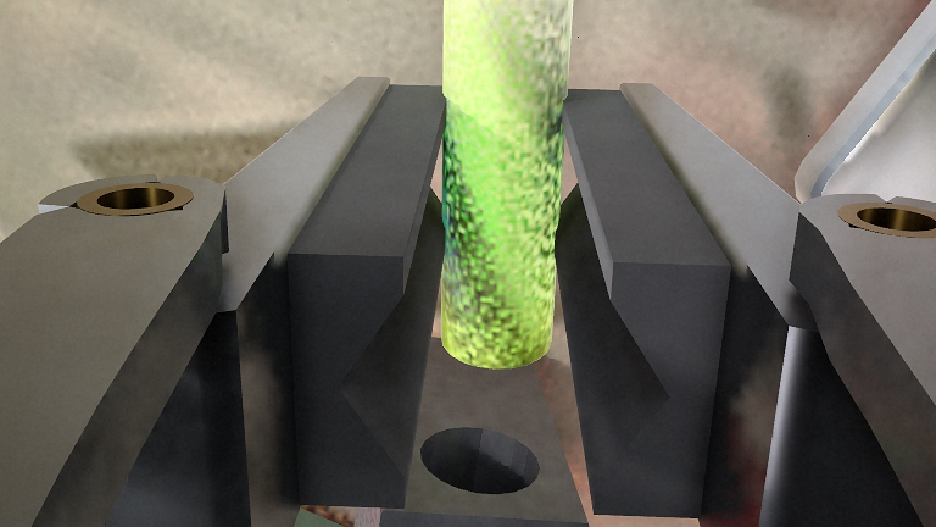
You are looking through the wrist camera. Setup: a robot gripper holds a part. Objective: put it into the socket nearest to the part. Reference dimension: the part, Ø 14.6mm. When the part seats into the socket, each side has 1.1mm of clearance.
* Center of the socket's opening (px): (480, 458)
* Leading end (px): (496, 343)
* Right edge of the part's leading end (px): (551, 347)
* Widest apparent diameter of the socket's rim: 121 px
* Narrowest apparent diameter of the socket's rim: 64 px
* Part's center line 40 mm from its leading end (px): (506, 42)
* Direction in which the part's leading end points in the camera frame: [-0.02, 0.91, 0.42]
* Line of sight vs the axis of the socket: 58°
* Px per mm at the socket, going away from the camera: 3.8
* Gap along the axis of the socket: 18 mm
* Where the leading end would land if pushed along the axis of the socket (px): (476, 460)
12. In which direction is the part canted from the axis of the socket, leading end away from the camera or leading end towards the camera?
Away
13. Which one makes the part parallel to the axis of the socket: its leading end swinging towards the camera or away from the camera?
Towards
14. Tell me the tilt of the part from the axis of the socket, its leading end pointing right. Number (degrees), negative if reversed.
7
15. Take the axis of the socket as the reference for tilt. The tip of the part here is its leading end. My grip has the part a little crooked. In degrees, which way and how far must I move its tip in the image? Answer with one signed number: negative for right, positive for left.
7°
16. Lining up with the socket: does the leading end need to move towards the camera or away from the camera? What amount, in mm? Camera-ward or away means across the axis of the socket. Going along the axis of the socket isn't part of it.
Away, 1 mm
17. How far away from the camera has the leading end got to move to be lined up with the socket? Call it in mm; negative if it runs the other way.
1
